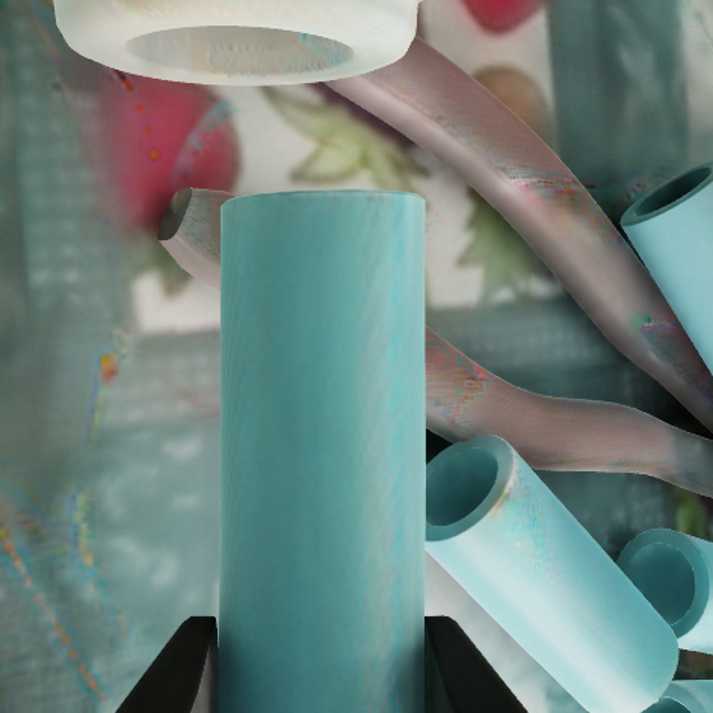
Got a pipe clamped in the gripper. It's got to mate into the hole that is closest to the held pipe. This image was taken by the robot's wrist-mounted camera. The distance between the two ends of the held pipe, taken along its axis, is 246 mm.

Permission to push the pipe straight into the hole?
No. Tilt the pipe's tail end 3 degrees away from the camera, pivoting on its leading end. Shift the pipe 8.4 mm left and 1.5 mm toward the camera. Then guide it straight in.
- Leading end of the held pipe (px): (322, 196)
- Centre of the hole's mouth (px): (240, 54)
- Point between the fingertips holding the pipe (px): (319, 660)
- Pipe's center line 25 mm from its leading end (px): (321, 439)
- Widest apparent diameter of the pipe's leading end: 203 px
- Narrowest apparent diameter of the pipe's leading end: 31 px
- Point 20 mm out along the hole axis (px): (241, 254)
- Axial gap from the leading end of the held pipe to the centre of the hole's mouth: 13.9 mm
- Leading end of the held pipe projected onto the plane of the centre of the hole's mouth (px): (322, 58)
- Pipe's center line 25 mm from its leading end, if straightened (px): (323, 437)
